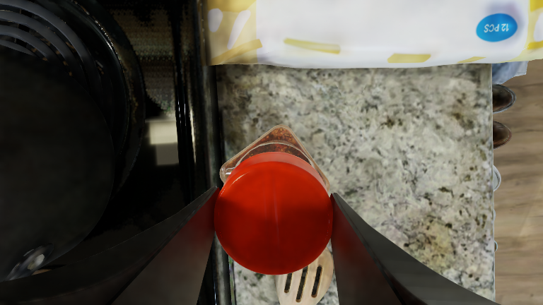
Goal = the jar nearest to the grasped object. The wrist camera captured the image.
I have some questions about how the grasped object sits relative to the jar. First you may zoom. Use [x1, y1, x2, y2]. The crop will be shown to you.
[180, 90, 390, 300]
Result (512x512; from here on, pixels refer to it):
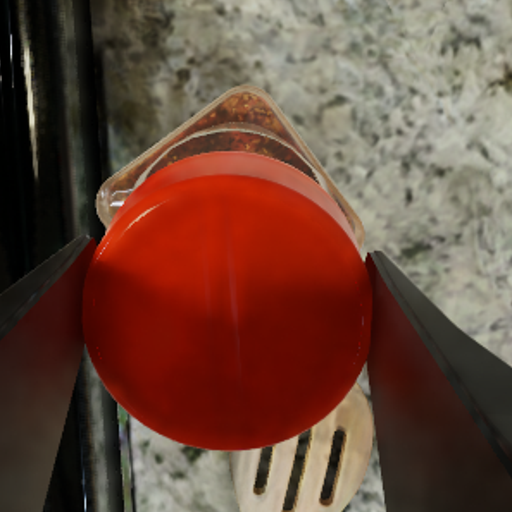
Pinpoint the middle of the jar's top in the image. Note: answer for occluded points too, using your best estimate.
x=231, y=245
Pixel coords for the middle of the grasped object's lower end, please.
x=229, y=278
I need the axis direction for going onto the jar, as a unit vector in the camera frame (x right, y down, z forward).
[0.02, -0.05, 1.00]
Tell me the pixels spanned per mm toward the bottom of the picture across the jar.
4.4
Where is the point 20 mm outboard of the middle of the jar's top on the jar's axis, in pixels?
x=230, y=264
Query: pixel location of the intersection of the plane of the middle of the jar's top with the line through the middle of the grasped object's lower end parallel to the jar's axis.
x=229, y=274
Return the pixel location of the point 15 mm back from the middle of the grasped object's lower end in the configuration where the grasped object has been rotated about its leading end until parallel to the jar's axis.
x=228, y=296
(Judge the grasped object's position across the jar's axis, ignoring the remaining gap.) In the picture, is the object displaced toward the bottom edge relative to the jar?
Yes
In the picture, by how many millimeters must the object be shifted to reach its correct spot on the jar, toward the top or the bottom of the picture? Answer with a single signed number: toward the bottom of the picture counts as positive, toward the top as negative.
-6.7 mm
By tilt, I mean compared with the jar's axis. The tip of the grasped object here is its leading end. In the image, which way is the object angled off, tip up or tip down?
Tip up
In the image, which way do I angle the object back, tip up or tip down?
Tip down
